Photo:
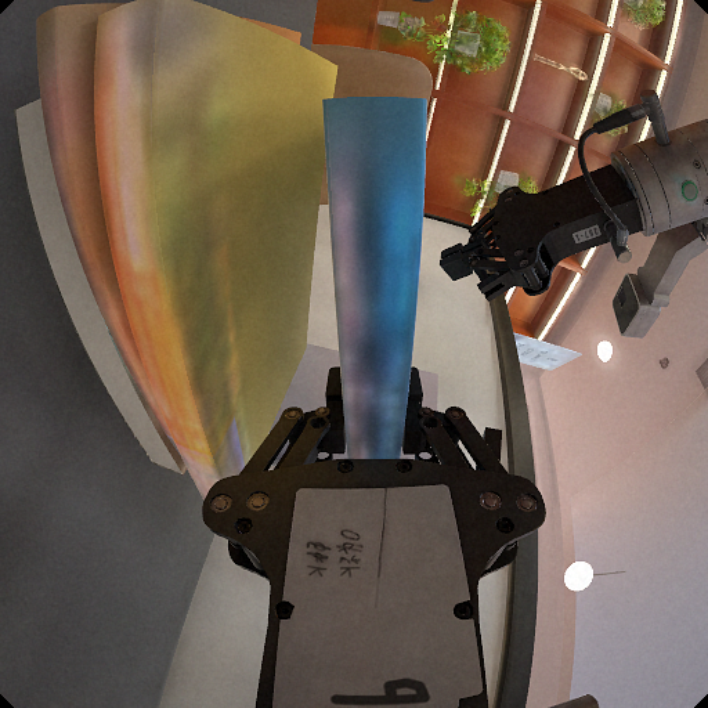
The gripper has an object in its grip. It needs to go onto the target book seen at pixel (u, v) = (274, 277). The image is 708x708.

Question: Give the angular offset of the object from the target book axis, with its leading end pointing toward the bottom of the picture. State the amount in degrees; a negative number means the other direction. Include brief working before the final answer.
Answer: Leading end at [354, 333]
20 mm back along its center line: [390, 333]
If it were straight, that would be at [389, 341]
The difference has a component of 8.3 px toward the top of the picture
At about 1.8 px/mm, that's 8.3 / 1.8 = 4.6 mm
Its tail end leans asin(4.6 / 20) = 13° that way, so its leading end points toward the bottom of the picture
Answer: 13

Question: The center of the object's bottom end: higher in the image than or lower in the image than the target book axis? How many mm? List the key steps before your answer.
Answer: Leading end at [354, 333], target book at [274, 277]
Gap along the axis ≈ 40.8 mm
Pushed straight on, it lands at [284, 317]
Its miss has a component of 37.0 px toward the bottom of the picture
Scale that way ≈ 1.92 px/mm
Offset = 37.0 / 1.92 = 19.3 mm
Answer: lower, 19.3 mm

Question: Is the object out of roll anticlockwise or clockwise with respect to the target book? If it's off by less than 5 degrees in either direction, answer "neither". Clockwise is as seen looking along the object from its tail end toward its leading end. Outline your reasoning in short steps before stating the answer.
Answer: Across its leading end, its midline runs from [345, 110] to [358, 451]
Matched to the target book, that would run from [345, 110] to [359, 450]
So it's rolled about 1° clockwise
Answer: neither

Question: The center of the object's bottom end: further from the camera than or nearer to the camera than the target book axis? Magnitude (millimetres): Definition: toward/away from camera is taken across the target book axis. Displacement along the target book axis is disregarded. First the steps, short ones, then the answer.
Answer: Leading end at [354, 333], target book at [274, 277]
Gap along the axis ≈ 40.8 mm
Pushed straight on, it lands at [284, 317]
Its miss has a component of 18.3 px further from the camera
Scale that way ≈ 0.55 px/mm
Offset = 18.3 / 0.55 = 33.3 mm
Answer: further, 33.3 mm
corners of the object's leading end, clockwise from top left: [321, 99], [352, 113], [360, 379], [355, 551]
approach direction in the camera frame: [-0.97, -0.23, 0.04]
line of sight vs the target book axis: 72 degrees
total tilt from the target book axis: 13 degrees
